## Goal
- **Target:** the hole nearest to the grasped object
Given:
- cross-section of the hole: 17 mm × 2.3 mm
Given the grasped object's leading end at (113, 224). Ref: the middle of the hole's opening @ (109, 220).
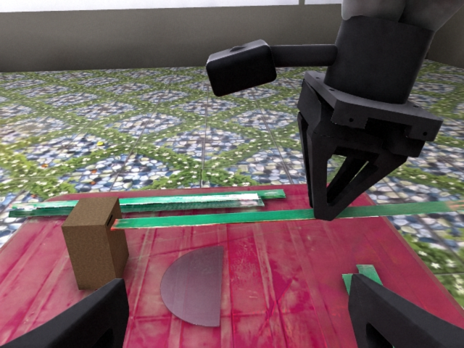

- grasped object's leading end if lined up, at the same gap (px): (112, 219)
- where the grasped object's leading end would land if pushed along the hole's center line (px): (110, 224)
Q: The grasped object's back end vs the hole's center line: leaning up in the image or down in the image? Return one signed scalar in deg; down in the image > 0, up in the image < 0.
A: -1
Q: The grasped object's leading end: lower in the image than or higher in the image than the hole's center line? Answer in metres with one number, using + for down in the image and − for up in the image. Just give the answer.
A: +0.0039
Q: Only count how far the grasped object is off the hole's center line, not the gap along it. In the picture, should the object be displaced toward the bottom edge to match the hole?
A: No
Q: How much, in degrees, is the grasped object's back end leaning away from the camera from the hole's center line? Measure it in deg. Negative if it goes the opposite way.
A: -4
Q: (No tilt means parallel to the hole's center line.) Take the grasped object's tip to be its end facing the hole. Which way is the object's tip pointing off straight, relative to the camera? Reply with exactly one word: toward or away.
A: away
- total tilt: 4°
